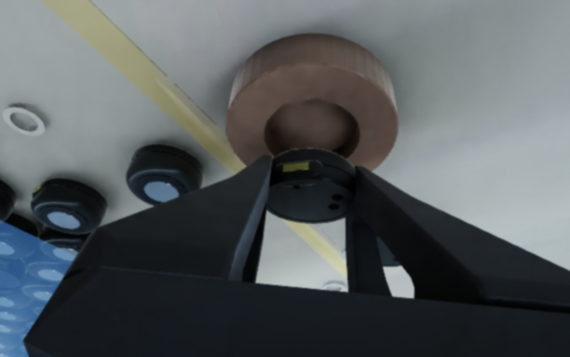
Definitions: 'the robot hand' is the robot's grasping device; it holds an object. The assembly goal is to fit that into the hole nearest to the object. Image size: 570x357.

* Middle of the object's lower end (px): (310, 167)
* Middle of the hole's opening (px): (311, 136)
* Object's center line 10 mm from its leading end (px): (309, 195)
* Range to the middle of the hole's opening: 13.8 cm
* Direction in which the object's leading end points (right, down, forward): [0.06, -0.87, 0.48]
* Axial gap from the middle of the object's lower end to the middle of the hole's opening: 11 mm
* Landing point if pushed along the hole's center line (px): (311, 141)
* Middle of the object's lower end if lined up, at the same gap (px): (311, 162)
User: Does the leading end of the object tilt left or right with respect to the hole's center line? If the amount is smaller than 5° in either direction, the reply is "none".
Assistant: none
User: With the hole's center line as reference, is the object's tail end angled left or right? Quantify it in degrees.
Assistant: 1.8° left
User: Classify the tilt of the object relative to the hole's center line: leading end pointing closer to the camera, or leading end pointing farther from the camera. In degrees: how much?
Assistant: 9.3° closer
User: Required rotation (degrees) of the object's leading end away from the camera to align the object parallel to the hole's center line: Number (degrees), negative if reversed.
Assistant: 9.3
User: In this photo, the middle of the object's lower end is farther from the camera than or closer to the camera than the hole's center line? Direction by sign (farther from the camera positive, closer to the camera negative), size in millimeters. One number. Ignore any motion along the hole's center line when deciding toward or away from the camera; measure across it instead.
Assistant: 2
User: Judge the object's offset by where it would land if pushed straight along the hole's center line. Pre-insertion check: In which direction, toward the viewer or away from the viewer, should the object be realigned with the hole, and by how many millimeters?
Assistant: Toward the viewer, 2 mm
